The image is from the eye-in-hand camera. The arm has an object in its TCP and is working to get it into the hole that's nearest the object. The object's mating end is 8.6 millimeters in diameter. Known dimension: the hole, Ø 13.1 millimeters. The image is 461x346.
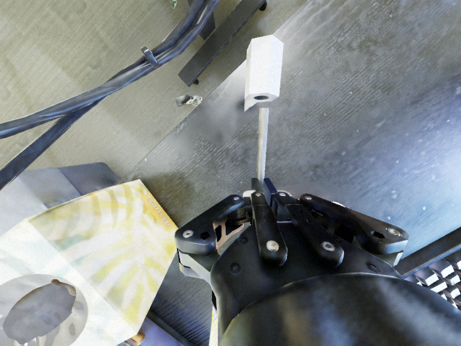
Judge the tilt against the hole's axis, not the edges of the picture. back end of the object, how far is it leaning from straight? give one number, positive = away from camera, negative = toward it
+9°

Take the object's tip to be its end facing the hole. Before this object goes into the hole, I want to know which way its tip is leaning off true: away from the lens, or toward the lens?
Toward the lens

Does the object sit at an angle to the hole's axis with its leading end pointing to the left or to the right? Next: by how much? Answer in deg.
1° left

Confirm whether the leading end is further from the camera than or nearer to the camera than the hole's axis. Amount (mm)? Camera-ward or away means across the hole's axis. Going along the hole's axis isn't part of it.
Unclear from this view: probably between 10.0 mm nearer and 4.0 mm further. I'd look again from closer, or from another side.

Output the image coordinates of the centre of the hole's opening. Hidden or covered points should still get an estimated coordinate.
[261, 97]

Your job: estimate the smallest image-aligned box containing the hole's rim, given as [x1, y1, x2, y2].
[254, 95, 268, 99]

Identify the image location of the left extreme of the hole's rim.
[254, 98]

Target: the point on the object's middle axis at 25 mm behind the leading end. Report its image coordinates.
[262, 135]

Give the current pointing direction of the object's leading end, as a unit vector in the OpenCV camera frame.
[-0.01, -0.94, -0.35]

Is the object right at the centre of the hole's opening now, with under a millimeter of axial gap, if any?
No

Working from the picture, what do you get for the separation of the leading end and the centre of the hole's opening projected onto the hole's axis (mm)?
10.2

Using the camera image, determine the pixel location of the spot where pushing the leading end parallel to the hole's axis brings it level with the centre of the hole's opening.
[265, 96]

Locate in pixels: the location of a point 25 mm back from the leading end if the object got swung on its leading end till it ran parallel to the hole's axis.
[262, 135]

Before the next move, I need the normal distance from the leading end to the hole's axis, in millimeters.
5.8
